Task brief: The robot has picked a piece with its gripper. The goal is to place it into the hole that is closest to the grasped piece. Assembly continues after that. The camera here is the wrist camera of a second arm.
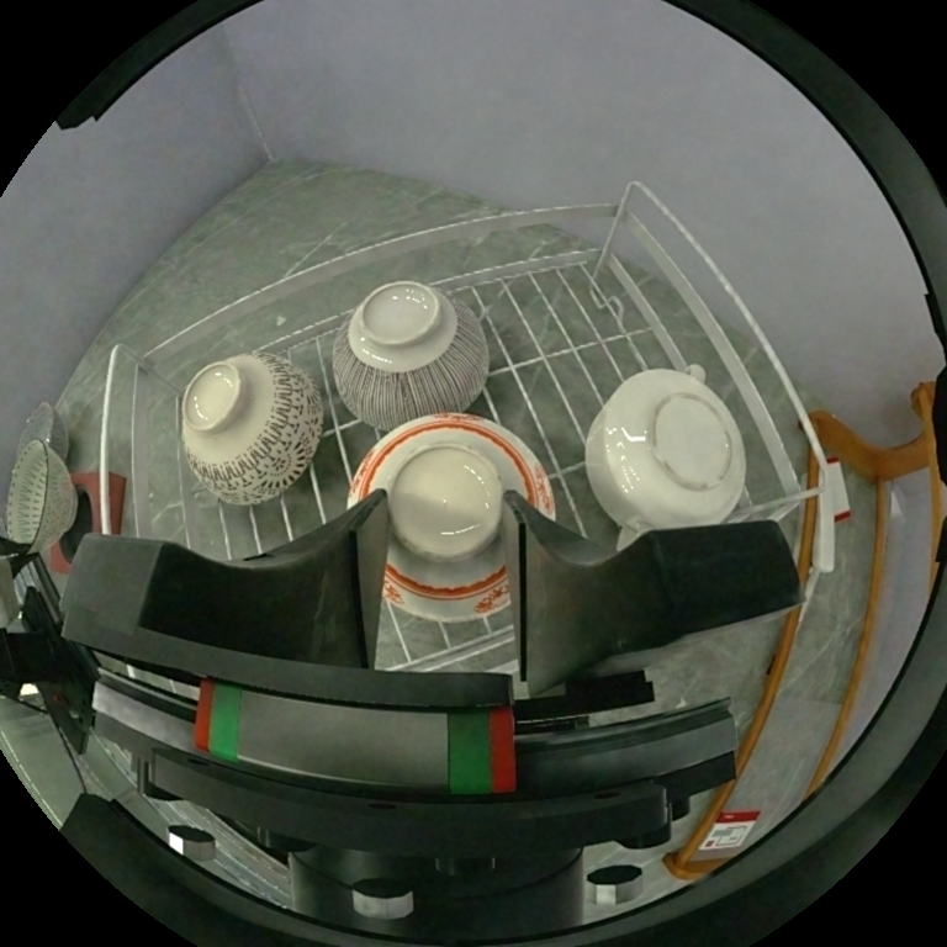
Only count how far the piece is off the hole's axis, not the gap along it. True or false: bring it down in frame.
True

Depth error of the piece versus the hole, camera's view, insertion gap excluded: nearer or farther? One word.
farther

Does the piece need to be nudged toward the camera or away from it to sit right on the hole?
Toward it

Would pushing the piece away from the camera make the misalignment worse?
Yes
